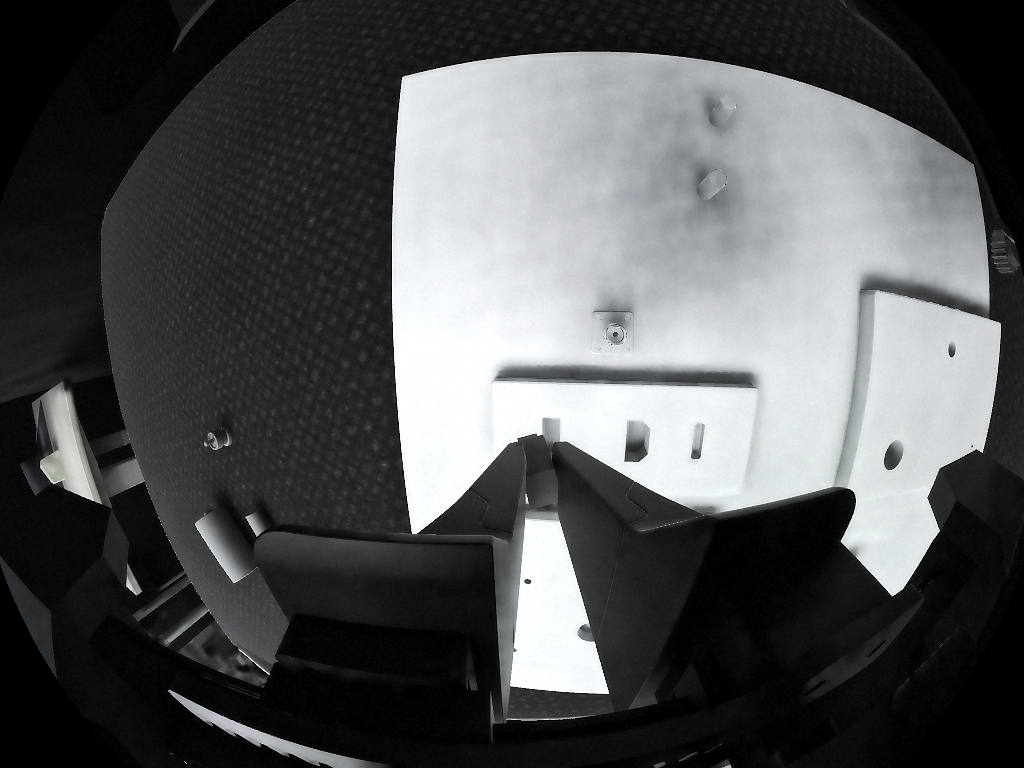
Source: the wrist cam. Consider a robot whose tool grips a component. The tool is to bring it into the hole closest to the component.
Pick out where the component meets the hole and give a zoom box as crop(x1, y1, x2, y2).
crop(470, 370, 630, 530)
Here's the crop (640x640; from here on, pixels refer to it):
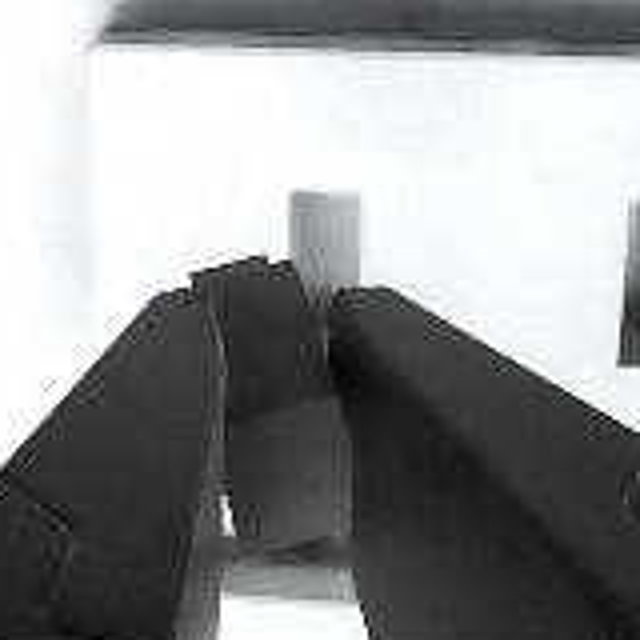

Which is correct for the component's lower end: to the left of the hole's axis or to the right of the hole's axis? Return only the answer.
Left

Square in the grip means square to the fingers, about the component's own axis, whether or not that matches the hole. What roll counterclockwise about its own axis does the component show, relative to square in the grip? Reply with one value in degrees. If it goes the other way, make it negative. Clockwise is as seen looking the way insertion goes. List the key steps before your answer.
Across its leading end, its midline runs from (215,376) to (291,356)
Square in the fingers, that would run from (214,367) to (292,365)
So it's rolled about 14° counterclockwise
Answer: 14

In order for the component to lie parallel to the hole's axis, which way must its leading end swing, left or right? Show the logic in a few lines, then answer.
Leading end at (253,366)
20 mm back along its center line: (280,448)
If it were straight, that would be at (215,473)
The difference has a component of 54.3 px right
At about 14.15 px/mm, that's 54.3 / 14.15 = 3.8 mm
Its rear end leans asin(3.8 / 20) = 11° that way, so its leading end points left
Answer: Right

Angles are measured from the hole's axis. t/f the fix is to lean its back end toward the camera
false

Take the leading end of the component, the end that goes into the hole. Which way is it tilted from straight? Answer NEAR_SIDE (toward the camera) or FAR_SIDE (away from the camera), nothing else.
FAR_SIDE

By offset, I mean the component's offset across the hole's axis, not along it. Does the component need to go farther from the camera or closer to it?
Farther from the camera, by 3.8 mm.

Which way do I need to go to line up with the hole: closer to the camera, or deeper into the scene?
Deeper into the scene.

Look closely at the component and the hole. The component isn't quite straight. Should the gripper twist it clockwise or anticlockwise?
clockwise

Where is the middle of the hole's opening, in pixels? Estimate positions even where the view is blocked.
(324,278)

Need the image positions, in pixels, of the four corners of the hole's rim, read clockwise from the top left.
(290,189), (361,192), (356,364), (287,361)

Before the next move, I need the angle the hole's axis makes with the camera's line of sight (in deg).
20

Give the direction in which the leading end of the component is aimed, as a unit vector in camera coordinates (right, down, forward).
[-0.04, -0.09, 1.00]

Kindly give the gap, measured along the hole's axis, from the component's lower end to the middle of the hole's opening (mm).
36.2

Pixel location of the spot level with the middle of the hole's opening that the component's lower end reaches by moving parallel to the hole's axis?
(299,235)
